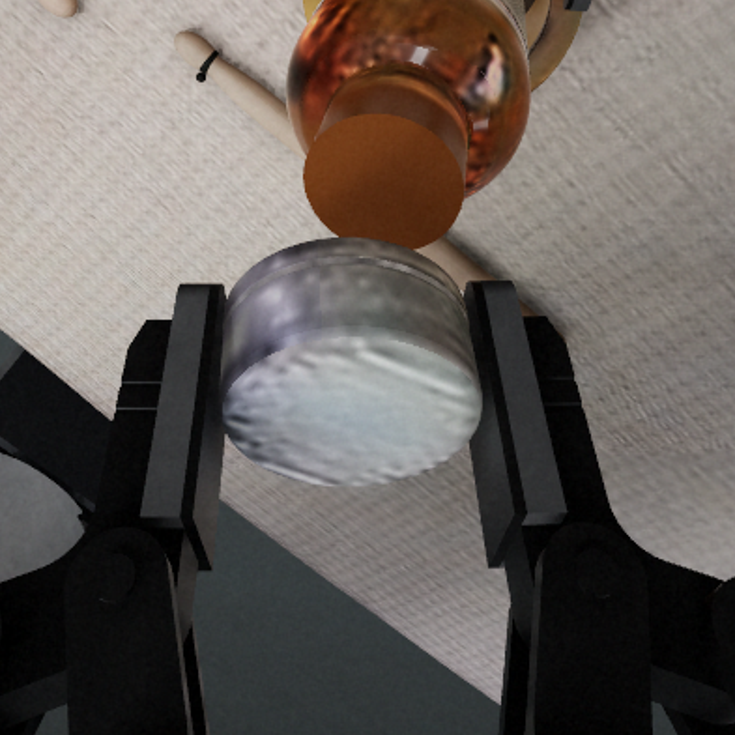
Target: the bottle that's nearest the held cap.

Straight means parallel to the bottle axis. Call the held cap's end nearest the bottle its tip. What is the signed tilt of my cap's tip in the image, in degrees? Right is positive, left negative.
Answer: -15°
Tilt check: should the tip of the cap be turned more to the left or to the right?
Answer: right
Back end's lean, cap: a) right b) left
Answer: a
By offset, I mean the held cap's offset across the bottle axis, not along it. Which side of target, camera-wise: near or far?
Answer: Far.
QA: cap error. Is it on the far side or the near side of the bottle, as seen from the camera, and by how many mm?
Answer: Far side, 3.3 mm
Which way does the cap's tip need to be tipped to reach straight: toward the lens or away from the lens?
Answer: Away from the lens, by 5°.
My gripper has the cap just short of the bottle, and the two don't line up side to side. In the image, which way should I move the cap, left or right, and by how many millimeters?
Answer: Left, 1.0 mm
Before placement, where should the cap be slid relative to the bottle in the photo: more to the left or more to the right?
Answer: It should be slid more to the left.
